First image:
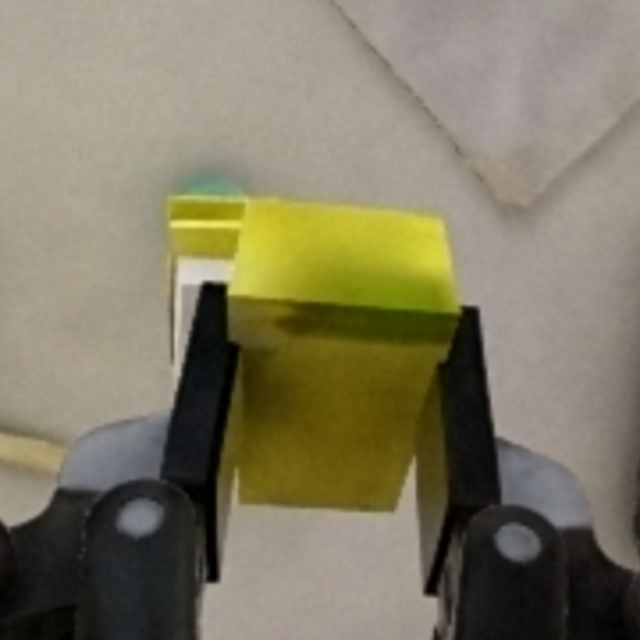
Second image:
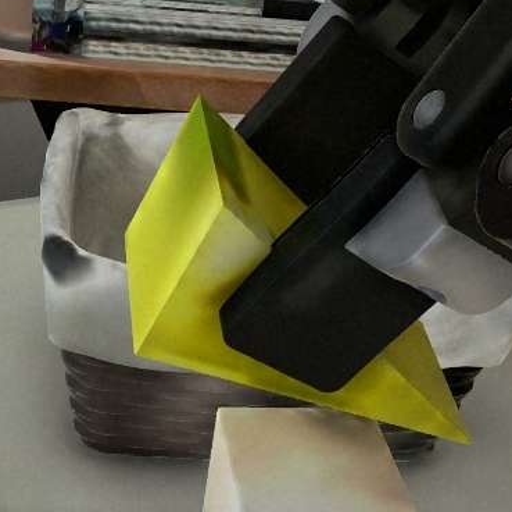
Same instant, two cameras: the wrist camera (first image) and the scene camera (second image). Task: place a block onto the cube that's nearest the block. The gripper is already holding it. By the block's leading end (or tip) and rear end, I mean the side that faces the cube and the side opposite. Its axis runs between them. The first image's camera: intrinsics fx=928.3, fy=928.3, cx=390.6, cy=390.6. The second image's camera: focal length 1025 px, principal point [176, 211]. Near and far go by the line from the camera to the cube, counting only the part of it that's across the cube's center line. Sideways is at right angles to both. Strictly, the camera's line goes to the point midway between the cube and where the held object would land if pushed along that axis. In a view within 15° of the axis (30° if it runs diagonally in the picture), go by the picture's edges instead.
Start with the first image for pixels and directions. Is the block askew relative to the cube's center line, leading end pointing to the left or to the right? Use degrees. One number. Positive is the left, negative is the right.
-16
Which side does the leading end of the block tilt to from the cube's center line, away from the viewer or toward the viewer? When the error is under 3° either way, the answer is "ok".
toward
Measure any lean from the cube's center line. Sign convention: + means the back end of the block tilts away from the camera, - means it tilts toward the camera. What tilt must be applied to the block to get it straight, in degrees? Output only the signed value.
-13
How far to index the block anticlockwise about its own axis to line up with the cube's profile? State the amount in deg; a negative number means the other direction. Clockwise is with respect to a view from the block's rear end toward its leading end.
-1
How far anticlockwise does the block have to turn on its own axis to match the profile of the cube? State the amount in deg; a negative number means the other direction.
-1
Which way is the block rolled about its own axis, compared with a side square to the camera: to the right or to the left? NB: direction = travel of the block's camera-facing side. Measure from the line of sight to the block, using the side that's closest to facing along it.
right
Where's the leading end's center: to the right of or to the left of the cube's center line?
right
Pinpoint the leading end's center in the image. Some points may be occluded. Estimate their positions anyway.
[330, 372]
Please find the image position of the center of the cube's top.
[256, 364]
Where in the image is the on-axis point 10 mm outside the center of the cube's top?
[261, 379]
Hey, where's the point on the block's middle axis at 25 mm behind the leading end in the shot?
[327, 468]
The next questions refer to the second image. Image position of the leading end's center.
[294, 338]
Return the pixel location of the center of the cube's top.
[313, 459]
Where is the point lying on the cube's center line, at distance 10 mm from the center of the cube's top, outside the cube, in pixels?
[323, 411]
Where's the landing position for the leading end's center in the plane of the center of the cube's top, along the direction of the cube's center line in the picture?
[280, 418]
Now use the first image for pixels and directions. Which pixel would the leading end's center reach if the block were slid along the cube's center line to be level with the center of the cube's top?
[314, 347]
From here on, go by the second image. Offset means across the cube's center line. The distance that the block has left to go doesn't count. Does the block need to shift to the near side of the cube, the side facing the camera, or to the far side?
near
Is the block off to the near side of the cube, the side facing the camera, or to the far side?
far
